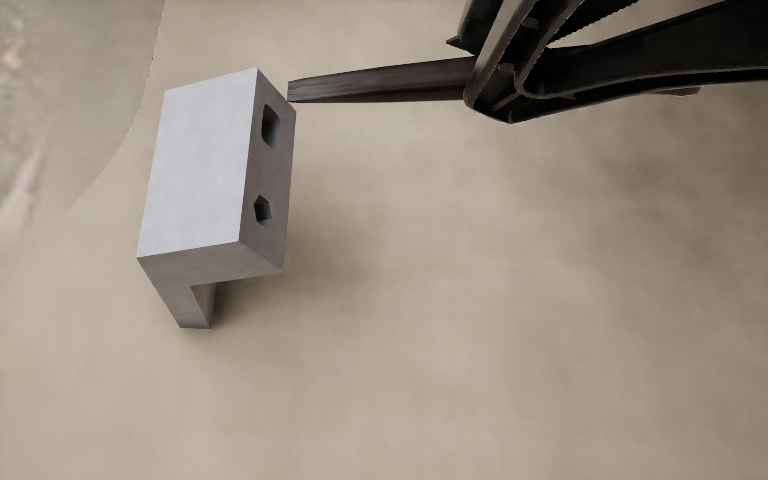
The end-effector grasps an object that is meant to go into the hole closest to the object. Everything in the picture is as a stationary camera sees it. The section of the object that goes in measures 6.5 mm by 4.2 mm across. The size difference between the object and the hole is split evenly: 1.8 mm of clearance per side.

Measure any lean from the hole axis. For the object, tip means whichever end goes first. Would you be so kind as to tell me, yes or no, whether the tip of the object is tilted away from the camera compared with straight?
No
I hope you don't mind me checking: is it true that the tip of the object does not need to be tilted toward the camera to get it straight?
Yes
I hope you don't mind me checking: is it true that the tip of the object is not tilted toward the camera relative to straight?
No
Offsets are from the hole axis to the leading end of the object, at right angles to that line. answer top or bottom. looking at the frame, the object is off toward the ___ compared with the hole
top
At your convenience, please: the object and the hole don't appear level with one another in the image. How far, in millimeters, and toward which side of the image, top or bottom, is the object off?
Toward the top, 7.1 mm
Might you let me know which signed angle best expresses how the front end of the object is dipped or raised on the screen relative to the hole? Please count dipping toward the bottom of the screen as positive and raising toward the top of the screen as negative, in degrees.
-9°
